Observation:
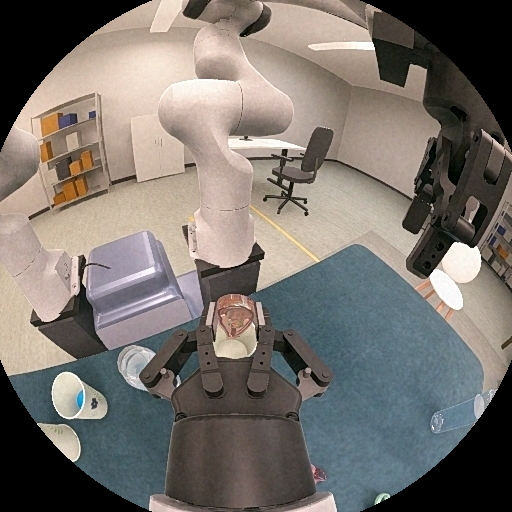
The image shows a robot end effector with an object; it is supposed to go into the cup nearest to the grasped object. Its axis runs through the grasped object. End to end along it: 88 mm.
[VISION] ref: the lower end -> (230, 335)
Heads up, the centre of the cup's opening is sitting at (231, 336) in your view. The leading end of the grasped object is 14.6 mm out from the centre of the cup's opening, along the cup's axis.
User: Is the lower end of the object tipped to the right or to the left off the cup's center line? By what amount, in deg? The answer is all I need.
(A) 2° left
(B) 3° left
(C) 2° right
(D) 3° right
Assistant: B
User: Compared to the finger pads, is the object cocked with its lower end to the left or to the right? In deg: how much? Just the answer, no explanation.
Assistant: 6° left
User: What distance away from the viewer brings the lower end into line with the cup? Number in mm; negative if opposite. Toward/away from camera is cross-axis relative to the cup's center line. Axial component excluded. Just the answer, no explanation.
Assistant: 5.3
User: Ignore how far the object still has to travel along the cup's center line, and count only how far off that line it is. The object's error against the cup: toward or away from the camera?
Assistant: Toward
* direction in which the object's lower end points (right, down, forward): [-0.16, 0.73, 0.66]
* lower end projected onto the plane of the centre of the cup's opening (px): (230, 339)
